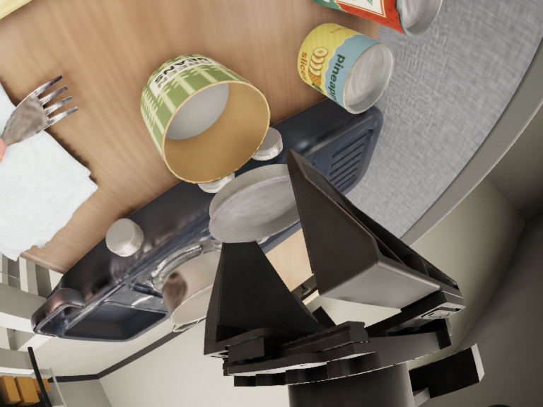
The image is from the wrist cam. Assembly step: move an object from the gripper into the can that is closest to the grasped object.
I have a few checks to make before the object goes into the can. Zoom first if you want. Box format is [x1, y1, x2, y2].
[140, 0, 400, 260]
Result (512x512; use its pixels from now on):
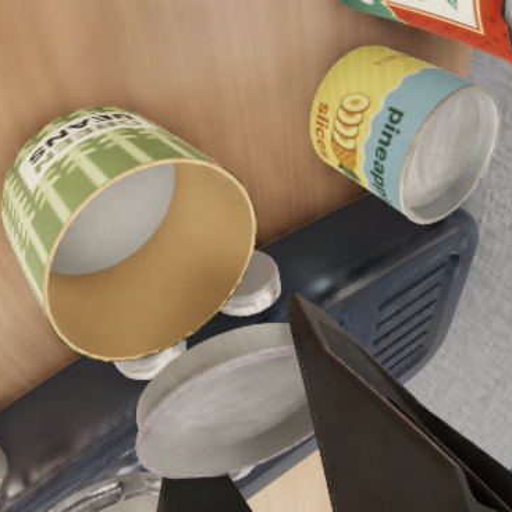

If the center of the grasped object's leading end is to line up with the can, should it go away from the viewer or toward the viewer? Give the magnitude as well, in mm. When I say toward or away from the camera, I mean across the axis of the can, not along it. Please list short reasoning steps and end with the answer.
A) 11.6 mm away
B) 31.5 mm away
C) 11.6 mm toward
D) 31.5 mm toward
Leading end at x=235, y=393, can at x=158, y=269
Gap along the axis ≈ 26.1 mm
Pushed straight in, it lands at x=190, y=336
Its miss has a component of 71.8 px away from the viewer
Scale that way ≈ 2.28 px/mm
Offset = 71.8 / 2.28 = 31.5 mm
Final answer: D

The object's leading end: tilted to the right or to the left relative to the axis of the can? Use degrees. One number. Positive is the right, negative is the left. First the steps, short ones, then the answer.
Leading end at x=235, y=393
10 mm back along its center line: x=248, y=421
If it were straight, that would be at x=255, y=417
The difference has a component of 8.7 px to the left
At about 3.61 px/mm, that's 8.7 / 3.61 = 2.4 mm
Its rear end leans asin(2.4 / 10) = 14° that way, so its leading end points to the right
Final answer: 14
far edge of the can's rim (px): x=201, y=324
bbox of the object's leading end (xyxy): [135, 322, 328, 446]
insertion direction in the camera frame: [-0.58, -0.69, 0.44]
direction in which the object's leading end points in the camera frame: [-0.36, -0.81, 0.46]
